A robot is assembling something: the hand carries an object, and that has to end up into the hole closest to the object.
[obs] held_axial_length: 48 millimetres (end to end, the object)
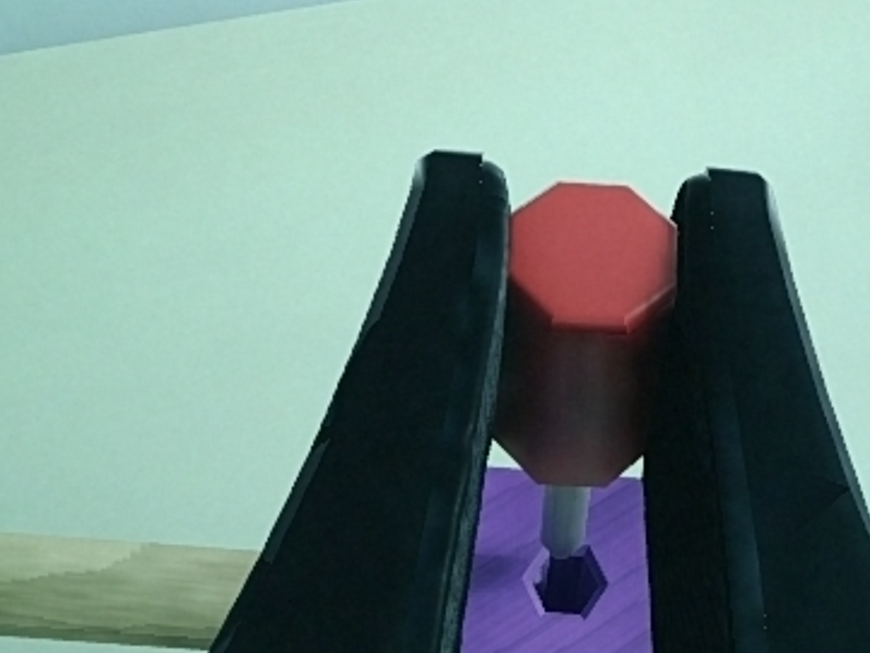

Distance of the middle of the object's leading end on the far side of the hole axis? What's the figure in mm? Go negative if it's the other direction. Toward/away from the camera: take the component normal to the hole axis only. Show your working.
Lower end at (560, 549), hole at (565, 580)
Gap along the axis ≈ 3.1 mm
Pushed straight in, it lands at (558, 561)
Its miss has a component of 17.7 px away from the camera
Scale that way ≈ 10.38 px/mm
Offset = 17.7 / 10.38 = 1.7 mm
Answer: +1.7
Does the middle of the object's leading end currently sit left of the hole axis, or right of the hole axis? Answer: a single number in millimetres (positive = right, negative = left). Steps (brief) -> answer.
Lower end at (560, 549), hole at (565, 580)
Gap along the axis ≈ 3.1 mm
Pushed straight in, it lands at (558, 561)
Its miss has a component of 8.9 px left
Scale that way ≈ 10.52 px/mm
Offset = 8.9 / 10.52 = 0.8 mm
Answer: -0.8
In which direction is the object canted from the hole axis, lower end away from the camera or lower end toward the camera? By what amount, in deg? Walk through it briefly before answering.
Lower end at (560, 549)
30 mm back along its center line: (578, 380)
If it were straight, that would be at (581, 404)
The difference has a component of 23.0 px away from the camera
At about 11.58 px/mm, that's 23.0 / 11.58 = 2.0 mm
Its top leans asin(2.0 / 30) = 4° that way, so its lower end points toward the camera
Answer: 4° toward
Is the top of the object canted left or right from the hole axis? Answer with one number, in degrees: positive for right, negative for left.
-1
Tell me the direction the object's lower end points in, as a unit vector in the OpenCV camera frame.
[-0.08, 0.67, 0.73]
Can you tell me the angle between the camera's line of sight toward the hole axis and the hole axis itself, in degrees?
20
